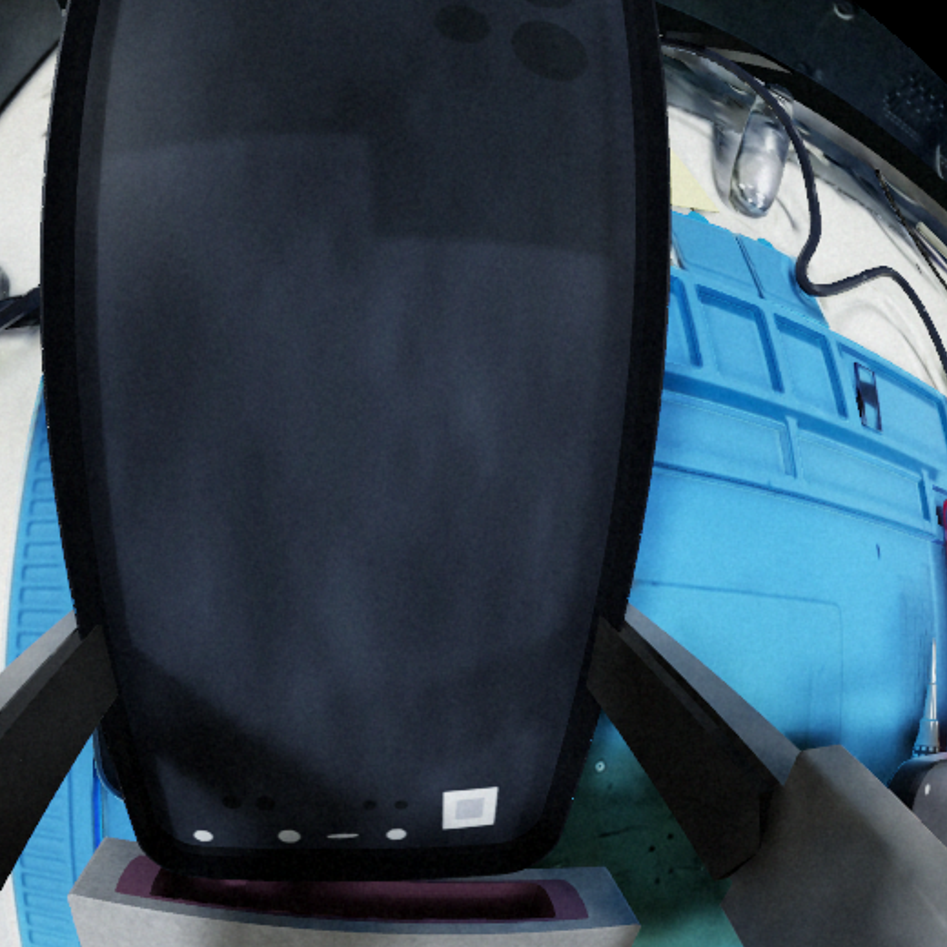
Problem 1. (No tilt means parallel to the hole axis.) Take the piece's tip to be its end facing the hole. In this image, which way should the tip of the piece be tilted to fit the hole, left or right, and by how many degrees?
Left, 3 degrees
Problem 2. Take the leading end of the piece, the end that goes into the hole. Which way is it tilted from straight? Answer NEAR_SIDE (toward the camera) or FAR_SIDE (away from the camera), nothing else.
FAR_SIDE
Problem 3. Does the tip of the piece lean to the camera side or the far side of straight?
It leans to the far side, by 12°.
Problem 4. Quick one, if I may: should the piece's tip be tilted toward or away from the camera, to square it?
Toward
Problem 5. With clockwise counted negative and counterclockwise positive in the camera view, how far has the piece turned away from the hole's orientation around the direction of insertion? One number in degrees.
+2°
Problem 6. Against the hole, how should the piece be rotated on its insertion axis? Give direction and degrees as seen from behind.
Clockwise 2°
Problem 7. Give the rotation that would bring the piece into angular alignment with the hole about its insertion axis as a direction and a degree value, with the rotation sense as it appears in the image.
clockwise 2 deg
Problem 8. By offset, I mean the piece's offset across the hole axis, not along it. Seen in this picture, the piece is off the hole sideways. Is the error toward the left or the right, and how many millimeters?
Toward the left, 1.9 mm
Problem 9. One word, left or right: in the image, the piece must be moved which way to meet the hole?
right
